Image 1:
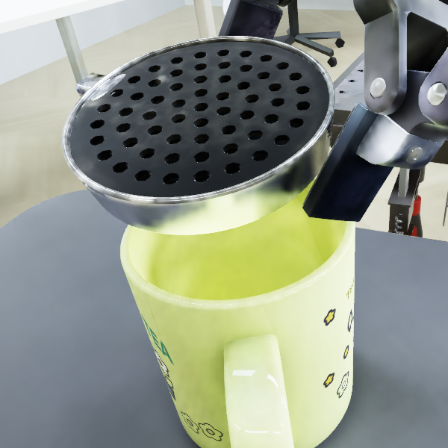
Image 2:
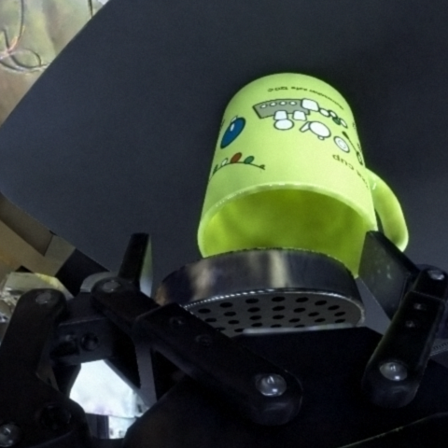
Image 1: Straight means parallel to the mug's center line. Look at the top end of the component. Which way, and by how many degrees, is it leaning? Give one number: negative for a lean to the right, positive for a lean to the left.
+4°
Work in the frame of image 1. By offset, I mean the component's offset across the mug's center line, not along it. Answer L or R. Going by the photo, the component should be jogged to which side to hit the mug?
R
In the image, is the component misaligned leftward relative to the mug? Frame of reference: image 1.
Yes
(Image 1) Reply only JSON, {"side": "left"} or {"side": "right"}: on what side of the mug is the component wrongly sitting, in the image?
{"side": "left"}
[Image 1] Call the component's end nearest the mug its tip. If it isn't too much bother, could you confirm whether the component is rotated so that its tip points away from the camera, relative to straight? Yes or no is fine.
Yes
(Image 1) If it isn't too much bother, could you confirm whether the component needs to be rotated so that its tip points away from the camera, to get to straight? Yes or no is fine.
No
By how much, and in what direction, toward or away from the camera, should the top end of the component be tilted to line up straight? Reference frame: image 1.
11° away from the camera
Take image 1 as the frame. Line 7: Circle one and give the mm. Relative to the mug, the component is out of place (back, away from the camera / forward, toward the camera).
Back, away from the camera, 13.4 mm
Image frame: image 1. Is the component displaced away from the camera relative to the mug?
Yes
